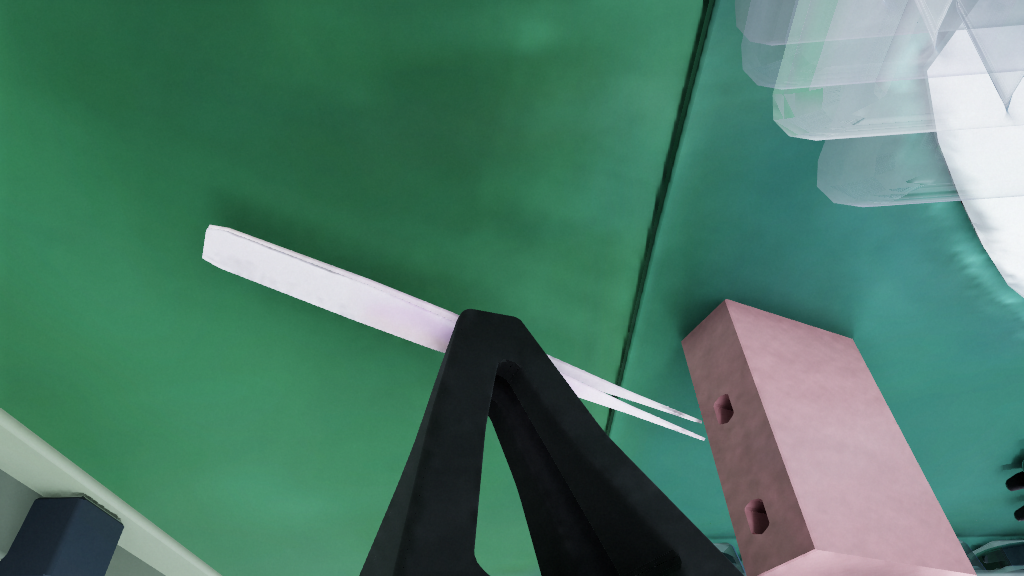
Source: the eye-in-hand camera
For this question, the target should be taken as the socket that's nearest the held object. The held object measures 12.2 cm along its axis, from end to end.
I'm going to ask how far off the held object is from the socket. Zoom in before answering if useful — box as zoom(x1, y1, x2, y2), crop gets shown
zoom(610, 360, 760, 510)
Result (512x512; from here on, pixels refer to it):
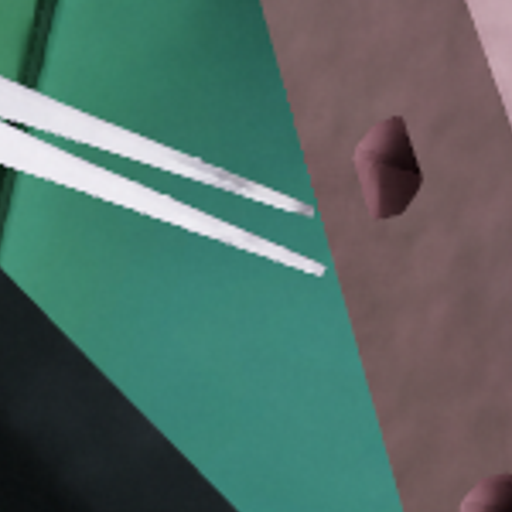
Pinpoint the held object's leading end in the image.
(315, 240)
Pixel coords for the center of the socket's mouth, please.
(387, 168)
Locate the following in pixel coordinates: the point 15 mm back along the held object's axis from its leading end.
(143, 174)
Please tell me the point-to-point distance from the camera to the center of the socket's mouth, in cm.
16.8 cm
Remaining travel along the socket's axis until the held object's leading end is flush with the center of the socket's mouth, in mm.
7 mm
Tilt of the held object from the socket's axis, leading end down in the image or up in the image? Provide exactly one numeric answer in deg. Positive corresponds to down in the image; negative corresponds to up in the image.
7
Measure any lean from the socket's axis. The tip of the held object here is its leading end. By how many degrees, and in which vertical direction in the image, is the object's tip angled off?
7° down
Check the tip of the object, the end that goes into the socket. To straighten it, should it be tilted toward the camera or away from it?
Away from it
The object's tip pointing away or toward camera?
toward
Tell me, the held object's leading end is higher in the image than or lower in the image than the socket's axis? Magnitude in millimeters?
6 mm lower
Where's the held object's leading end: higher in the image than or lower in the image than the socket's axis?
Lower
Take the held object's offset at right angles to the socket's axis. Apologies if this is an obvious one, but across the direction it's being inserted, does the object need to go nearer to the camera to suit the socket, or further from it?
further
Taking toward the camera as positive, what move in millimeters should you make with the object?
-2 mm
